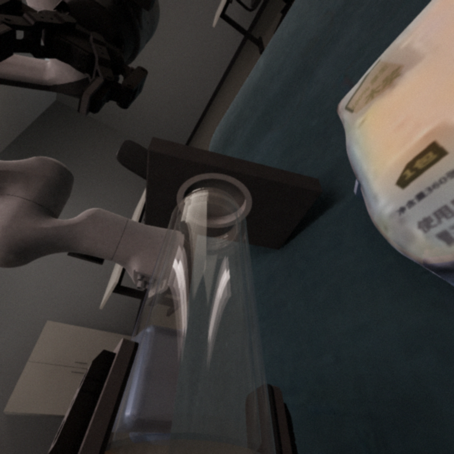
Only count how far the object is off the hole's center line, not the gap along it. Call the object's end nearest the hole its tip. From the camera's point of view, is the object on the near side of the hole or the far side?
The far side.

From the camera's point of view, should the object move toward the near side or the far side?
Toward the near side.

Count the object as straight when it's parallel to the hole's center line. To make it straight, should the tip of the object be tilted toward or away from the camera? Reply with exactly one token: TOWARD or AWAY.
TOWARD

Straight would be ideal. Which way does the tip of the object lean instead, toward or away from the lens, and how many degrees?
Away from the lens, 16°

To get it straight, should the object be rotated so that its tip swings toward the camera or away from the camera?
Toward the camera

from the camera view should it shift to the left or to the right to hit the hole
to the right

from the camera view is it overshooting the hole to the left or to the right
to the left

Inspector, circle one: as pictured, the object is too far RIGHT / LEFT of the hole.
Left
